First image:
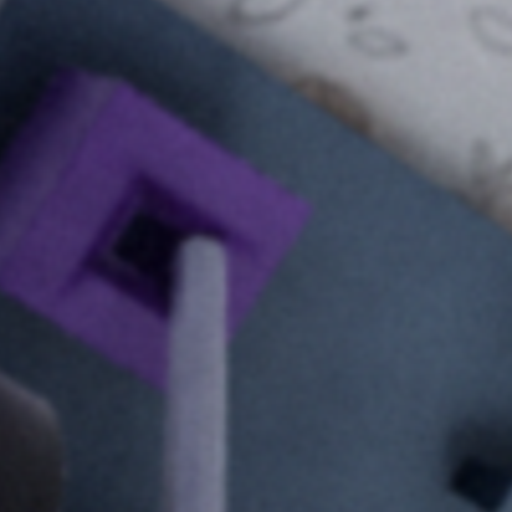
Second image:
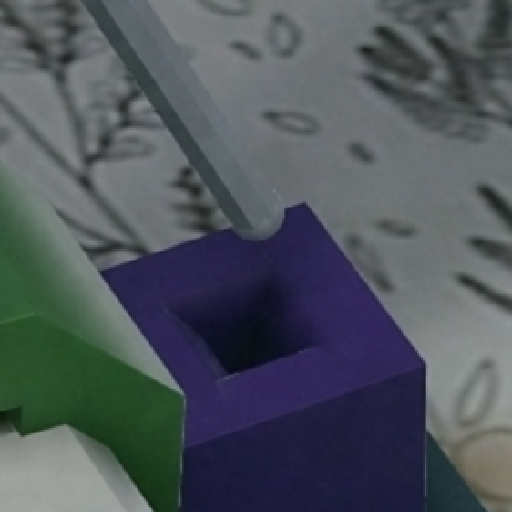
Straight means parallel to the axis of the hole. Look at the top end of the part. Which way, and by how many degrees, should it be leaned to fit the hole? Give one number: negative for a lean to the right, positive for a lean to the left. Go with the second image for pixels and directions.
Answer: -21.9°
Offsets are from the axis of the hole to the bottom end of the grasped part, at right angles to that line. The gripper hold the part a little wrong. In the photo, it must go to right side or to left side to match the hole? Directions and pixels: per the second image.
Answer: Left side
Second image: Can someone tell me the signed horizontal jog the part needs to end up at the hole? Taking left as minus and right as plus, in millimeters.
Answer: -2 mm
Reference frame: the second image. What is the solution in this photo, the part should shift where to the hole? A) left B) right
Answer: A
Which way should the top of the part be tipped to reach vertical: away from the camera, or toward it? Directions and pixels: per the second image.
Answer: away
